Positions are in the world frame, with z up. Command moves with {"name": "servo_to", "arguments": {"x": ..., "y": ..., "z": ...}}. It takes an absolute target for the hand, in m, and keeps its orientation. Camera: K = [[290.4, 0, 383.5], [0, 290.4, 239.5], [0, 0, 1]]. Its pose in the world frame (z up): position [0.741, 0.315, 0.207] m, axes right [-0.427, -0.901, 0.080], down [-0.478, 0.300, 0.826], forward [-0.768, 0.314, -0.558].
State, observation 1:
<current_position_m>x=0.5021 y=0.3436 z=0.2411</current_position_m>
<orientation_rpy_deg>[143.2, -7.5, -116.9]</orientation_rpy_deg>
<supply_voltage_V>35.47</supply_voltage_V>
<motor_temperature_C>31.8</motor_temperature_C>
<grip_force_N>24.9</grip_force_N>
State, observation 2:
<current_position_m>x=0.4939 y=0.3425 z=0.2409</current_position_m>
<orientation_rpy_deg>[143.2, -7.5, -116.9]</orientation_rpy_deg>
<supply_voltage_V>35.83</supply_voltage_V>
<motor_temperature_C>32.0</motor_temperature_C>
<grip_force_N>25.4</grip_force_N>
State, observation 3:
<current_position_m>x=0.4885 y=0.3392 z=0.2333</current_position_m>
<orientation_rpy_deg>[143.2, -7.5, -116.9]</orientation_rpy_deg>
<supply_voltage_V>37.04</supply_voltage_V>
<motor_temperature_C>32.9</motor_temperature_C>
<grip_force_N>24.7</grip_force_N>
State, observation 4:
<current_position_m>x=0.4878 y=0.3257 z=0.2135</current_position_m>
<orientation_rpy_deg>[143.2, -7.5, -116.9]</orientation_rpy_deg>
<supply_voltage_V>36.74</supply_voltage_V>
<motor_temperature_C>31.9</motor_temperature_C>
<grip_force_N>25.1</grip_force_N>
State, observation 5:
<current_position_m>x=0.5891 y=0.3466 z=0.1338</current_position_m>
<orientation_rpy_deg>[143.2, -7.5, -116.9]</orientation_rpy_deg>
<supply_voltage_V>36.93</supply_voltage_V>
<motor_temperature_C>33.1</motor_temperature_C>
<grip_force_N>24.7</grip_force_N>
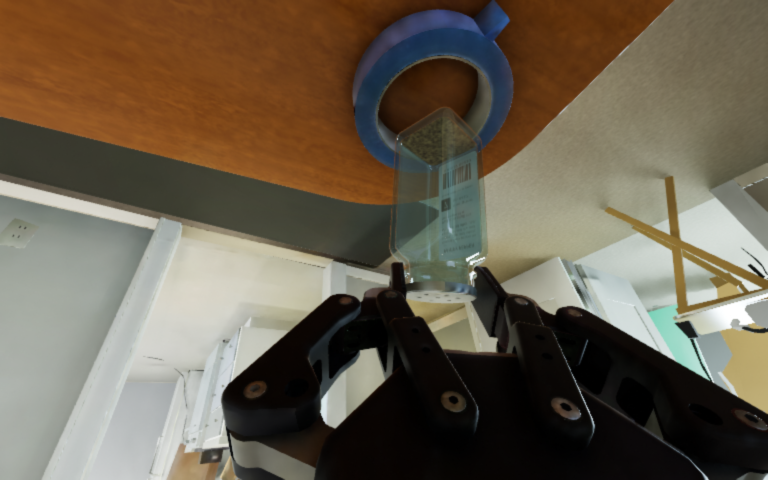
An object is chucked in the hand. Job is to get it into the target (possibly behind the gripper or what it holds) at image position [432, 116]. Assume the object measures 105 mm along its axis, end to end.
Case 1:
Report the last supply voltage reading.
36.93 V

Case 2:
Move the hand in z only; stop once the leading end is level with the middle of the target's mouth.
{"name": "servo_to", "arguments": {"x": 0.5891, "y": 0.3466, "z": 0.1122}}

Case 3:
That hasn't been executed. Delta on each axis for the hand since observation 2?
x=0.0952 y=0.0041 z=-0.1071

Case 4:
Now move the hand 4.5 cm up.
{"name": "servo_to", "arguments": {"x": 0.5891, "y": 0.3466, "z": 0.1788}}
